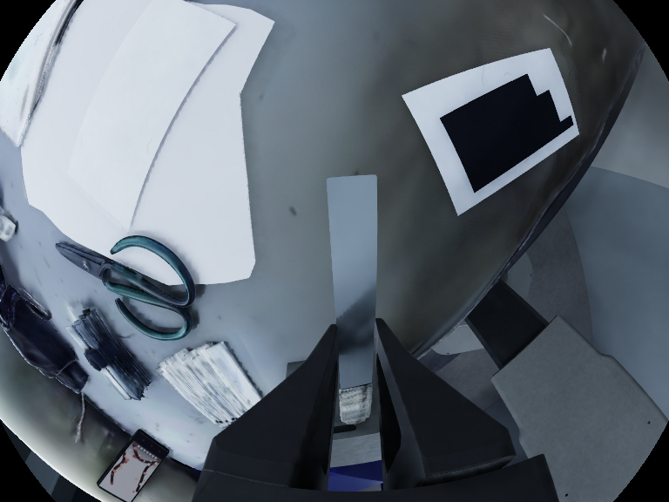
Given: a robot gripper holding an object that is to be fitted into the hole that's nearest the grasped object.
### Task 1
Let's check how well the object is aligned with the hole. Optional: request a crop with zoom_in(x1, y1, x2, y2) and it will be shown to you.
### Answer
zoom_in(290, 330, 420, 460)
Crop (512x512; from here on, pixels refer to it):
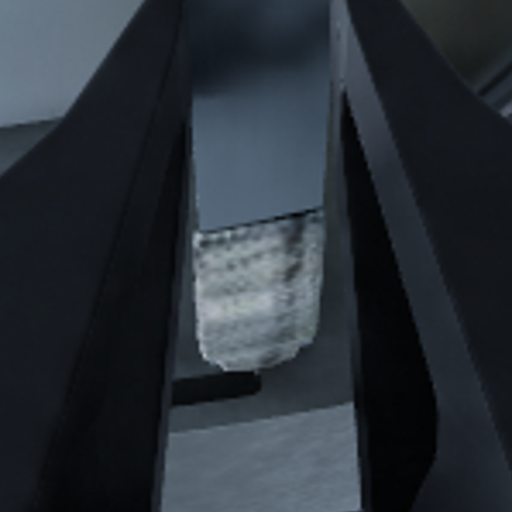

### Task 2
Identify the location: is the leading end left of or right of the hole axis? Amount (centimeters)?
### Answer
Right, 1.18 cm

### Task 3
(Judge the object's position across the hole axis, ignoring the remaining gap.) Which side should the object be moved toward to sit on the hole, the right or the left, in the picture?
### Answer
left

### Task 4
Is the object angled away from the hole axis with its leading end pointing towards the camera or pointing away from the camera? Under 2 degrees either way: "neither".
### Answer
Away

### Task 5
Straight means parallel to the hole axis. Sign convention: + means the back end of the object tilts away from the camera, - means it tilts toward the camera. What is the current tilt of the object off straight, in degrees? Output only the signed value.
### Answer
-3

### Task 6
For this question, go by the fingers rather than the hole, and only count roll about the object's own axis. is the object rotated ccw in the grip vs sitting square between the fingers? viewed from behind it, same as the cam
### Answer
yes

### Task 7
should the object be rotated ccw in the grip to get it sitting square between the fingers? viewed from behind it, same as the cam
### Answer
no

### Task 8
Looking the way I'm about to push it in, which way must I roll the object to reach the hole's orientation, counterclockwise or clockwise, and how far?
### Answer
Clockwise, 8°.

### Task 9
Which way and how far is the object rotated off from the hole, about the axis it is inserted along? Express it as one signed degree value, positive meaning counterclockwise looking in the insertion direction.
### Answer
+8°

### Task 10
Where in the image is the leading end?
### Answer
(259, 363)

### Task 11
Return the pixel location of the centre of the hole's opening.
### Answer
(194, 390)

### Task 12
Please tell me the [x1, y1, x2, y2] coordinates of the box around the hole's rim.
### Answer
[127, 368, 262, 411]

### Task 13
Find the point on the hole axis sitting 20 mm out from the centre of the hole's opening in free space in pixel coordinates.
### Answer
(168, 336)

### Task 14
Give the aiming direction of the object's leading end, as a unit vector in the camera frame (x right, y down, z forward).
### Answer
[0.05, 0.91, 0.40]

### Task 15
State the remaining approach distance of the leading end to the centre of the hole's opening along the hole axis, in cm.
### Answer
0.31 cm

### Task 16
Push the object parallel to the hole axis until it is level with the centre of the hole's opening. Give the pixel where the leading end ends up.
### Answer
(262, 371)
